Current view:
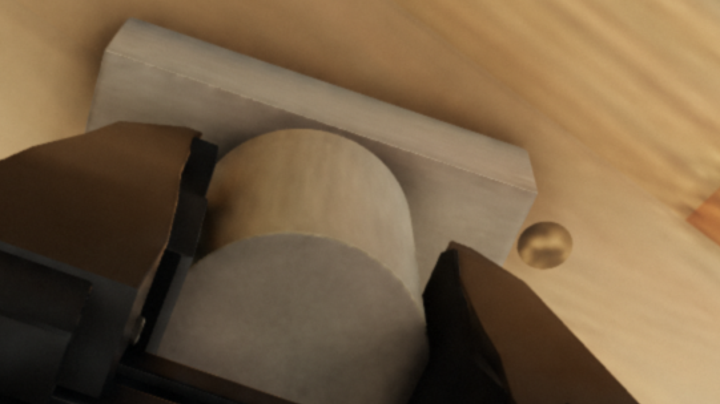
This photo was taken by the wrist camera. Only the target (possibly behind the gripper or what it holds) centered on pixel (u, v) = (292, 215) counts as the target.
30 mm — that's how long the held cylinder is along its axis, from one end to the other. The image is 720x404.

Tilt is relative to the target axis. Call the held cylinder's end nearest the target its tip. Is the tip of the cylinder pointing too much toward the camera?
No
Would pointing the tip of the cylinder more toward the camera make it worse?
No
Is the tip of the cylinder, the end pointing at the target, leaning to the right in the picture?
No
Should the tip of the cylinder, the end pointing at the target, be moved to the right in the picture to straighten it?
Yes
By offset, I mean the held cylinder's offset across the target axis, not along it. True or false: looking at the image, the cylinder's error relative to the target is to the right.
True
